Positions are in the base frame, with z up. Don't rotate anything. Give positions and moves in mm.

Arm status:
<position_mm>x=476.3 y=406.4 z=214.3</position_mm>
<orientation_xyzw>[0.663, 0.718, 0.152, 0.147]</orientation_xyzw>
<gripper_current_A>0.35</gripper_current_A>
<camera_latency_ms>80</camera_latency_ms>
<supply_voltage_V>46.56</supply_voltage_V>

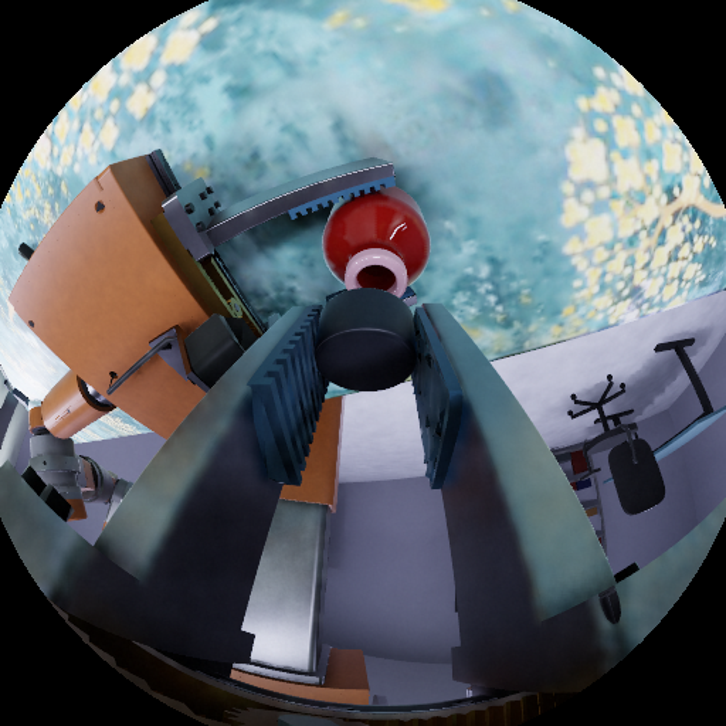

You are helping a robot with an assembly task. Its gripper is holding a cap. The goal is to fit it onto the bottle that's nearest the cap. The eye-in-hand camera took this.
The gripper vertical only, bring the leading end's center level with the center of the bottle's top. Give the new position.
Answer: x=476.3 y=406.4 z=190.7
